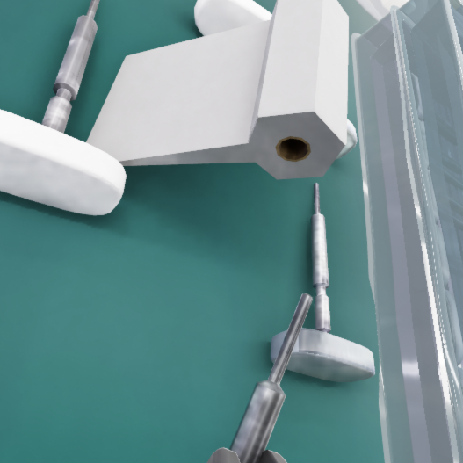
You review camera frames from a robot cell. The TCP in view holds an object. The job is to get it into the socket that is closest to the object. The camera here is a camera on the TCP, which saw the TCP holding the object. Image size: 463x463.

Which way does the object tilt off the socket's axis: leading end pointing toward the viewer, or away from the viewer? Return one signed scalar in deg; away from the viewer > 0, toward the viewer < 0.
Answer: -9
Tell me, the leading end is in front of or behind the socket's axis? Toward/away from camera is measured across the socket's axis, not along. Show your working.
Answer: Leading end at [308, 294], socket at [293, 149]
Gap along the axis ≈ 33.1 mm
Pushed straight in, it lands at [316, 165]
Its miss has a component of 15.0 px away from the viewer
Scale that way ≈ 3.01 px/mm
Offset = 15.0 / 3.01 = 5.0 mm
Final answer: Behind
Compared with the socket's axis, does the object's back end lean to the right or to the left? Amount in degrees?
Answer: Left, 17°
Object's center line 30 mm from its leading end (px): [246, 450]
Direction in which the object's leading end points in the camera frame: [0.40, -0.87, 0.28]
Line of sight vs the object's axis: 77°
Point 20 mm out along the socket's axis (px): [285, 222]
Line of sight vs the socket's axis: 46°
